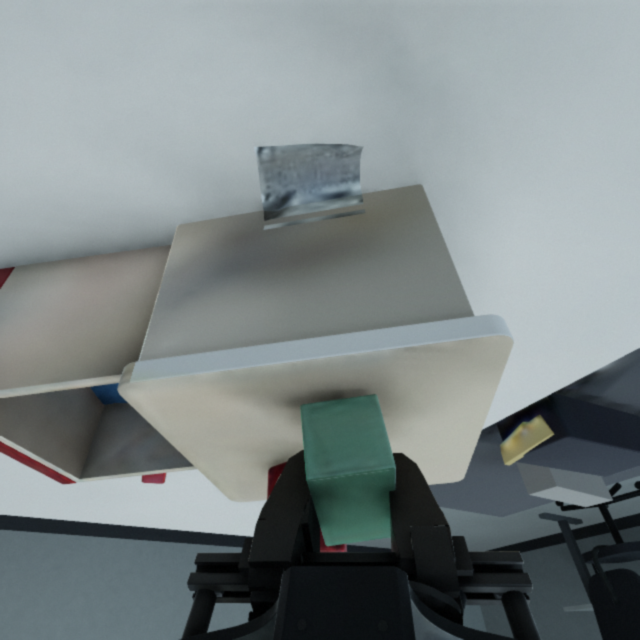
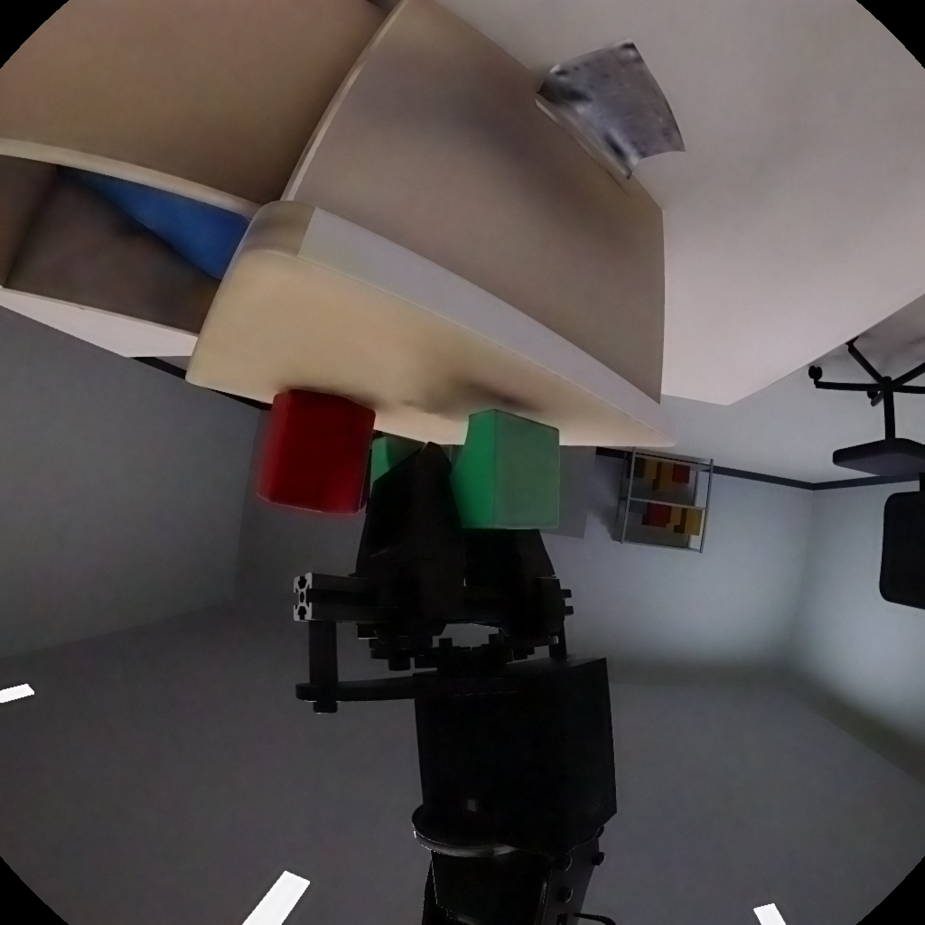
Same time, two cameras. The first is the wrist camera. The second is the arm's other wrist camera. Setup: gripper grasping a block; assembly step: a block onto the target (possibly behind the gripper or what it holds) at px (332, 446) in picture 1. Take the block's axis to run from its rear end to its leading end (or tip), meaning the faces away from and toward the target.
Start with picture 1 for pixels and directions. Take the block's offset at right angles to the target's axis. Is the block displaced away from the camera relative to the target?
No
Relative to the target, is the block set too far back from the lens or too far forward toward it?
Too far forward toward the lens, 27.6 mm.
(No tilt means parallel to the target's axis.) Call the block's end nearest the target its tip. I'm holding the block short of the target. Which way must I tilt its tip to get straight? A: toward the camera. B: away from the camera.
A
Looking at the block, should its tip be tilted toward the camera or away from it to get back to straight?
toward
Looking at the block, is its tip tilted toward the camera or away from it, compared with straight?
away
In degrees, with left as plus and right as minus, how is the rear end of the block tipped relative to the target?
-2.9°
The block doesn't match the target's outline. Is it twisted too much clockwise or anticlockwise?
clockwise
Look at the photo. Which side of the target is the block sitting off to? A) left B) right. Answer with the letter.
B
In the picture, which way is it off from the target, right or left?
right
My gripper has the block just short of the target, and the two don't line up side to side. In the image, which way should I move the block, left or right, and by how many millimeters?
Left, 5.5 mm
